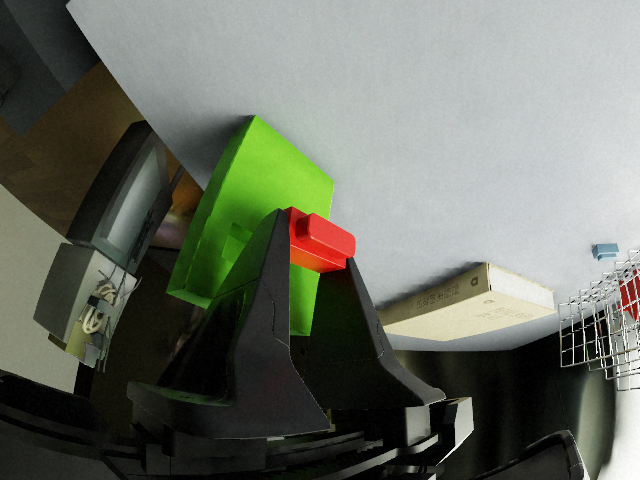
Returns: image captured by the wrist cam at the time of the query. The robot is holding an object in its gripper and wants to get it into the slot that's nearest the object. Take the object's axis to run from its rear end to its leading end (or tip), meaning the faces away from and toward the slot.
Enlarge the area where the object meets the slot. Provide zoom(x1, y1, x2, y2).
zoom(170, 140, 370, 340)
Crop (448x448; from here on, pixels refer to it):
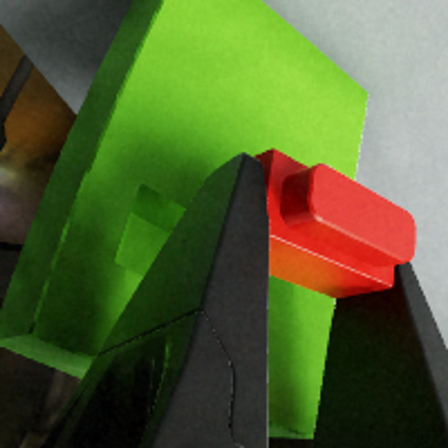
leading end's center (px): (278, 239)
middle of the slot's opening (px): (200, 260)
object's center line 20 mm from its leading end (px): (359, 217)
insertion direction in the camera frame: [-0.74, 0.21, 0.64]
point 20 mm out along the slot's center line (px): (269, 240)
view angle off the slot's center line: 38°
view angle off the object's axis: 44°
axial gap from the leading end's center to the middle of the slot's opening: 13.4 mm
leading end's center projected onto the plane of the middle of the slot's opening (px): (233, 252)
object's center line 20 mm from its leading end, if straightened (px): (360, 216)
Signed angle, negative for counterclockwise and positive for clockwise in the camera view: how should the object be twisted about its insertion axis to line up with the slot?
7°
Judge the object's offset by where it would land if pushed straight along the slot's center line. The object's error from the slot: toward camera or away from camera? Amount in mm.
Away from camera, 8.8 mm.
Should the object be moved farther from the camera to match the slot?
No
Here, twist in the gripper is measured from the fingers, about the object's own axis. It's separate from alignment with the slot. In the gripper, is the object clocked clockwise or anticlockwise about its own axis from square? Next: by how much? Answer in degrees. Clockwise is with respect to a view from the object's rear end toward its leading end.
anticlockwise, 3°
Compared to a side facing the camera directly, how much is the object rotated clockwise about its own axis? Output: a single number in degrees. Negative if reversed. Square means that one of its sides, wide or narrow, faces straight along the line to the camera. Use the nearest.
30
